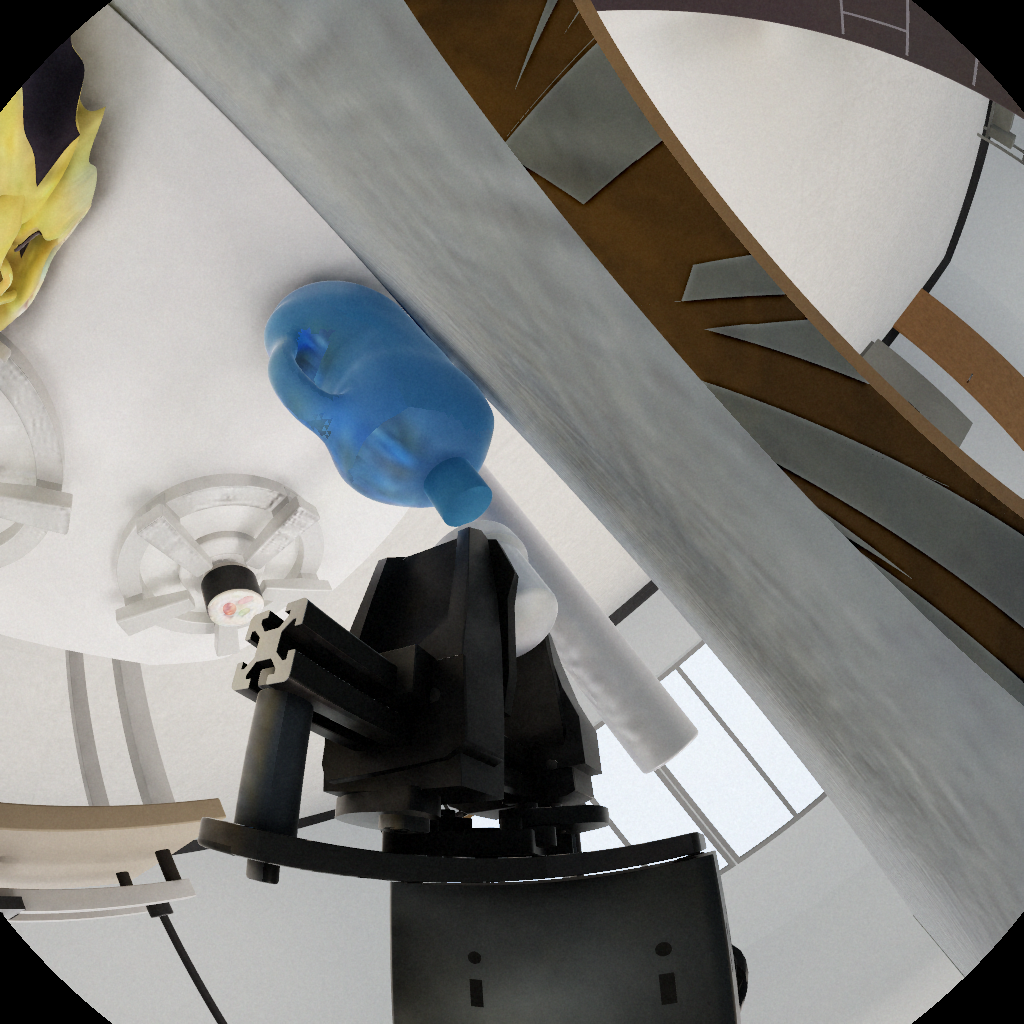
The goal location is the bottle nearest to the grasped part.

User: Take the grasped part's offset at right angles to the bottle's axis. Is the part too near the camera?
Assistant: Yes
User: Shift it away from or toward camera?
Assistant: Away
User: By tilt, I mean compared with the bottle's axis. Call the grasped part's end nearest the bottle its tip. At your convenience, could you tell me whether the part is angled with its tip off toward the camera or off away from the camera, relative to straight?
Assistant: Away
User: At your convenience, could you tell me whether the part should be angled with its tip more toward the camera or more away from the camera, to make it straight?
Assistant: Toward
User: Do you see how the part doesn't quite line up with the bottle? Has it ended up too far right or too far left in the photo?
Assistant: It's ended up too far left.
